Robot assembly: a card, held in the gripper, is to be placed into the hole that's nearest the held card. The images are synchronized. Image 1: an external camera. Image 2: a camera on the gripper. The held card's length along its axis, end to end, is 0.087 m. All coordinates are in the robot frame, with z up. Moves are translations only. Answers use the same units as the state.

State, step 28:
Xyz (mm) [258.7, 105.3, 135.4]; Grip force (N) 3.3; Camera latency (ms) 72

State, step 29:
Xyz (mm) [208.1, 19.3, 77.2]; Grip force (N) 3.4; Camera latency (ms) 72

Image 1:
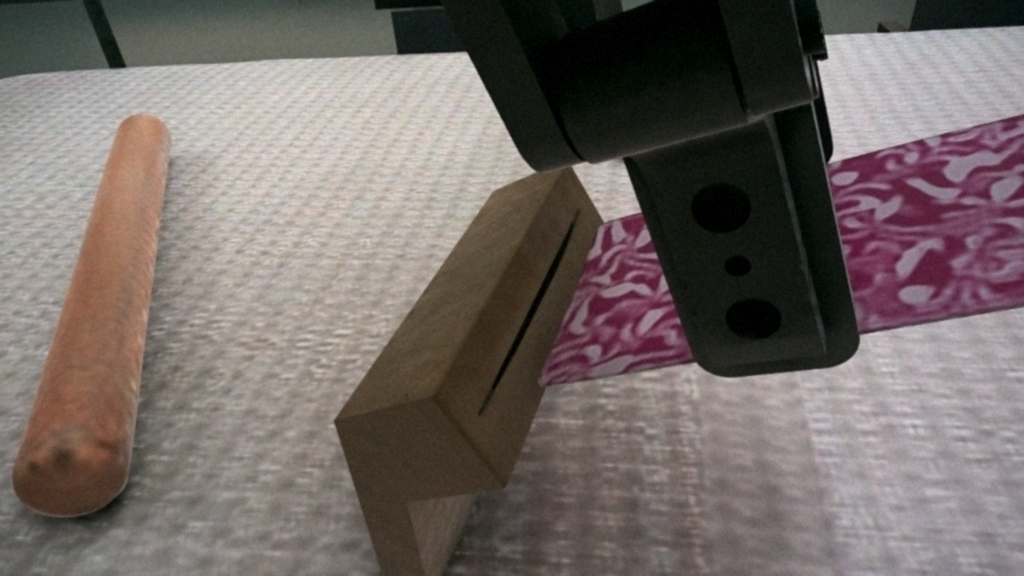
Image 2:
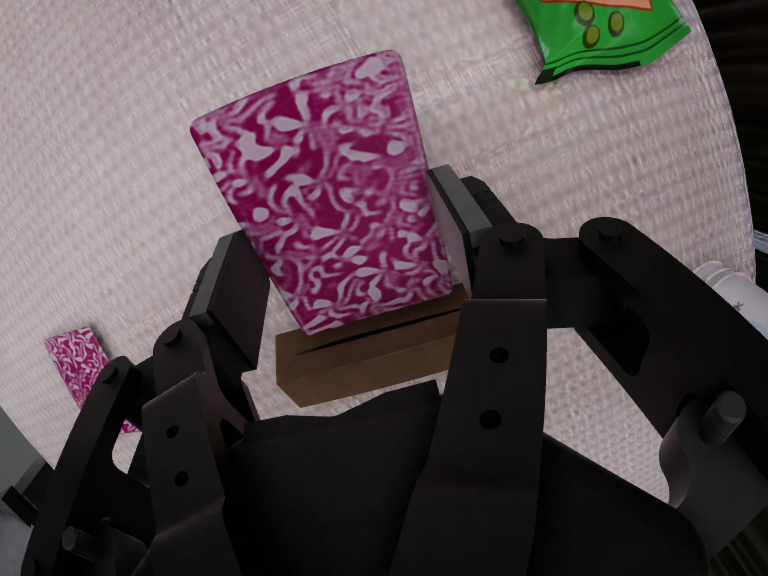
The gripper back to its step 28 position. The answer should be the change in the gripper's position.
[50.6, 86.0, 58.2]

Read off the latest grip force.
3.4 N
